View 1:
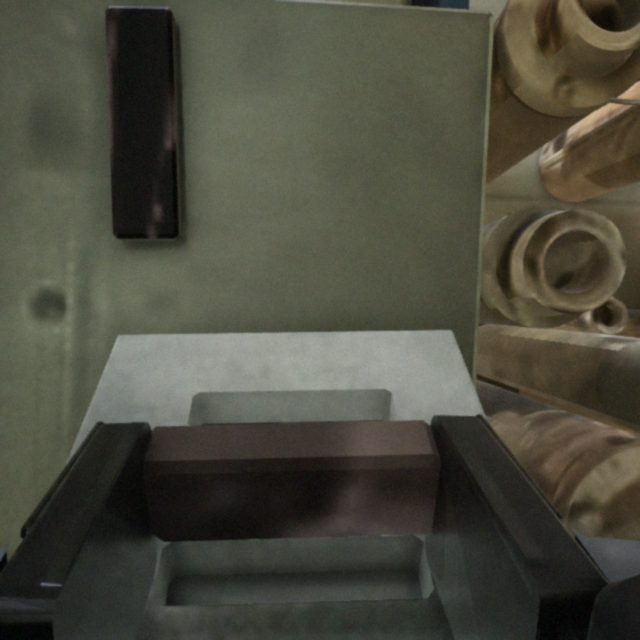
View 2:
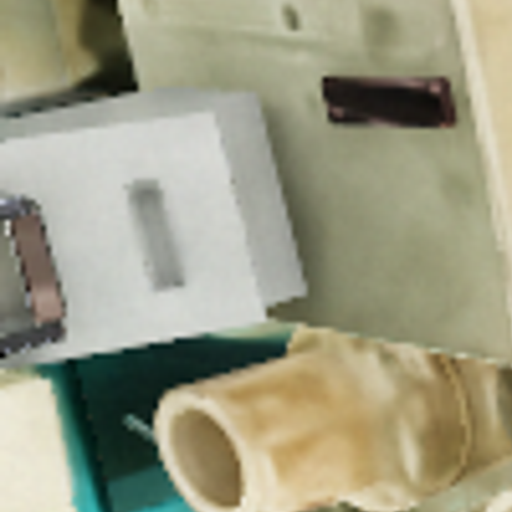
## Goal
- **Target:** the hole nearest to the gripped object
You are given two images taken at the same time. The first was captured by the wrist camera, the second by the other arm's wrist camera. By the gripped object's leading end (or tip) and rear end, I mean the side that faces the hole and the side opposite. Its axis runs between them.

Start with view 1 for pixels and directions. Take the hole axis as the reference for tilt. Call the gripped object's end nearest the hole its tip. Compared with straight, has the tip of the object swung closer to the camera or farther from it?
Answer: closer
